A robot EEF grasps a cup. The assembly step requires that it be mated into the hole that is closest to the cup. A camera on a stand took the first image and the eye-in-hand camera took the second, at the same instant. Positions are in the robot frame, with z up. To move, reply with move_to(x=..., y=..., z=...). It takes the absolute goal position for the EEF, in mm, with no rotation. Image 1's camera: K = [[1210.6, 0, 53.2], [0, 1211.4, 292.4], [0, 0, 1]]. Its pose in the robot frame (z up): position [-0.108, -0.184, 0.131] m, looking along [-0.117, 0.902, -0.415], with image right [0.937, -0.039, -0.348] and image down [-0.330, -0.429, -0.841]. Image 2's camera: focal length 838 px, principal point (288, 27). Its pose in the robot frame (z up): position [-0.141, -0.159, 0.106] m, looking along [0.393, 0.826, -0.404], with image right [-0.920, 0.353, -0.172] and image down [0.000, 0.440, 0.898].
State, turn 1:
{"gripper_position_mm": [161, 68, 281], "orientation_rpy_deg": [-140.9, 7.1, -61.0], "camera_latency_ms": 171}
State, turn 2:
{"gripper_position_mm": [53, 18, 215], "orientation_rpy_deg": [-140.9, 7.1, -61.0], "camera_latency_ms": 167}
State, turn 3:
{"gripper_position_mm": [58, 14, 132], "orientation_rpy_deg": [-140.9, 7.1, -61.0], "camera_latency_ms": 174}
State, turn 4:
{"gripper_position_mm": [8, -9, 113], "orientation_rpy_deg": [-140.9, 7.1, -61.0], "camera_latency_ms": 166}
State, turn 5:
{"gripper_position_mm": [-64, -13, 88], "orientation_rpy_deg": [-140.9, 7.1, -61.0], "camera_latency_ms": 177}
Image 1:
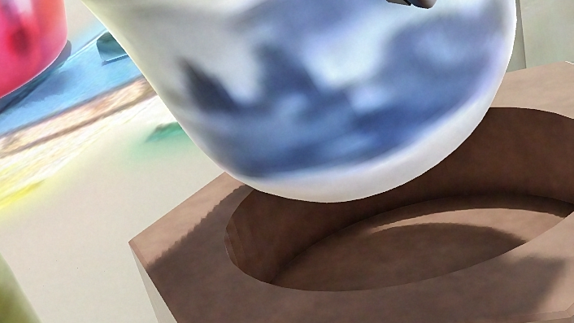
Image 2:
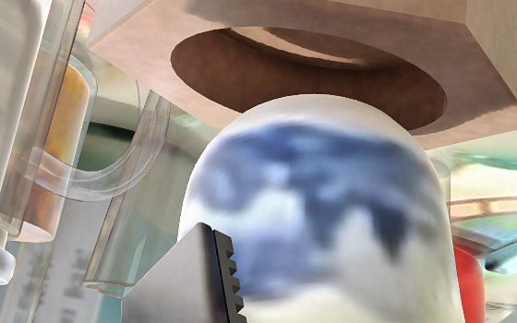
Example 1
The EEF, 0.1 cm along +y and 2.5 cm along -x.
move_to(x=-89, y=-12, z=88)

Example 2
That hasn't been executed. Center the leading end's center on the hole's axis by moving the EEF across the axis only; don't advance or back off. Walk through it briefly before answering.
Now at [-64, -13, 88]
Move by [-2, -14, 0]
x: -64 - 2 = -66
y: -13 - 14 = -27
z: 88 + 0 = 88
=> move_to(x=-66, y=-27, z=88)
